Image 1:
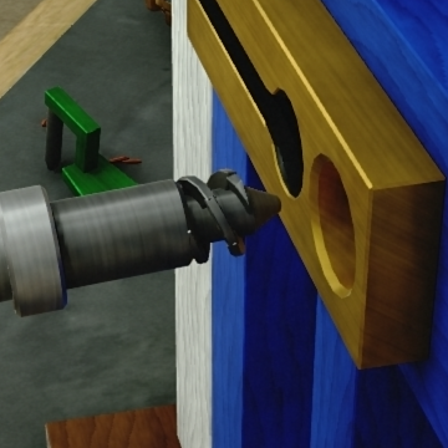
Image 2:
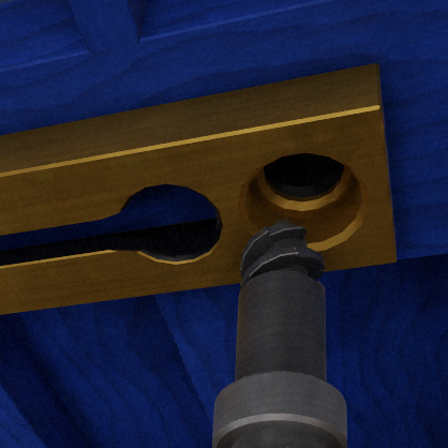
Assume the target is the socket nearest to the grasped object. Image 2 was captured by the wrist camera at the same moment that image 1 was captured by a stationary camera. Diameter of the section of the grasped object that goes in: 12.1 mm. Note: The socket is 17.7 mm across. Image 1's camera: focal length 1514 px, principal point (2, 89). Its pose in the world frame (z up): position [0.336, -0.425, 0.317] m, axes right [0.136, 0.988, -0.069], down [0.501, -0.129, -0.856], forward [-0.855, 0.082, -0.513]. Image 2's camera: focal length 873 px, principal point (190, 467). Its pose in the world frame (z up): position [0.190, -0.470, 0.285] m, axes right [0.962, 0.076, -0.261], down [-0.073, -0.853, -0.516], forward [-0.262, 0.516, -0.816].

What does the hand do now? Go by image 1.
Tilt the grasped object's back end 3 degrees up in the image and 2 degrees towards the camera, pivoting on its leading end. Shift the grasped object 3.9 mm down in the image. Then guide it straight in.
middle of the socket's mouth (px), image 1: (334, 225)
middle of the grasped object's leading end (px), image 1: (280, 203)
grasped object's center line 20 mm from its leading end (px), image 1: (136, 230)
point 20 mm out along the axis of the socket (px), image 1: (190, 245)
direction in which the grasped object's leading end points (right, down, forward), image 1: [0.98, -0.18, 0.05]
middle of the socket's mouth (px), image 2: (302, 204)
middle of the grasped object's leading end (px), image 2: (283, 223)
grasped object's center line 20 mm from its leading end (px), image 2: (281, 334)
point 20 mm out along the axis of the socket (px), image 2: (301, 303)
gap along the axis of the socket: 6.9 mm
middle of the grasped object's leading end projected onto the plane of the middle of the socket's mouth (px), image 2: (284, 190)
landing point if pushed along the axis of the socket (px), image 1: (329, 196)
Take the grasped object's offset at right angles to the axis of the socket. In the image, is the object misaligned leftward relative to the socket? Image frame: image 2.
Yes
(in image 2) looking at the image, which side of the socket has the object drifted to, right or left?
left
